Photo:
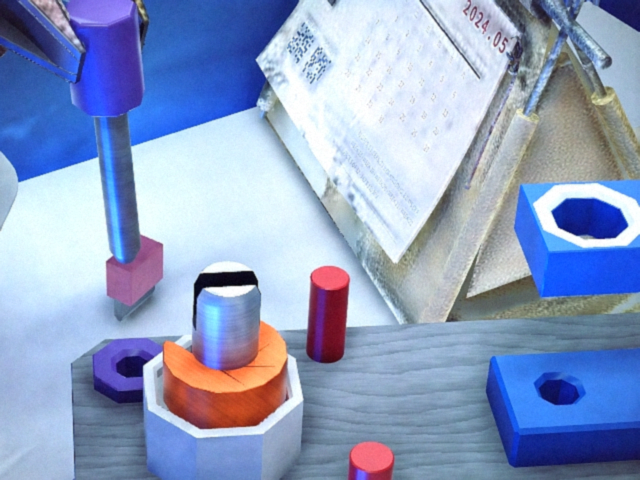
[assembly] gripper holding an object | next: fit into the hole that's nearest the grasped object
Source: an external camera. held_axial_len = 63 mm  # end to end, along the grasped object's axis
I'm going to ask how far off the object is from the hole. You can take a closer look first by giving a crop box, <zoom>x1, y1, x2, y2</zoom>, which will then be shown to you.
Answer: <zoom>0, 100, 300, 400</zoom>
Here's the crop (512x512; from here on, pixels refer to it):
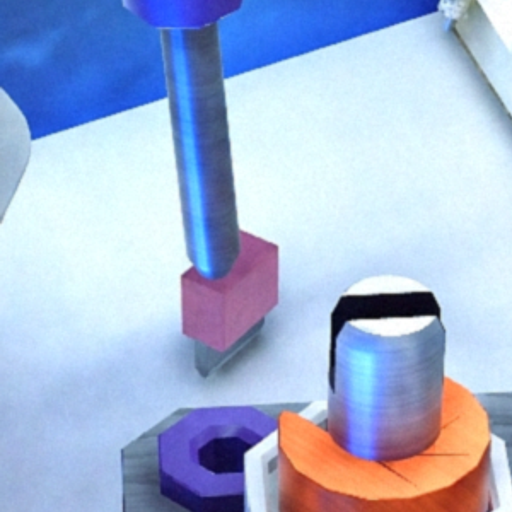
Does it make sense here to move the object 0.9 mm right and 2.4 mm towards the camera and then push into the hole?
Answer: No. Tilt the object's tail end 4° right, pivoting on its leading end. Then make that move, and guide it straight in.
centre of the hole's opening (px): [226, 448]
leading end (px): [215, 271]
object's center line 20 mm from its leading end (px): [201, 144]
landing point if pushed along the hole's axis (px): [219, 437]
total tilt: 4°
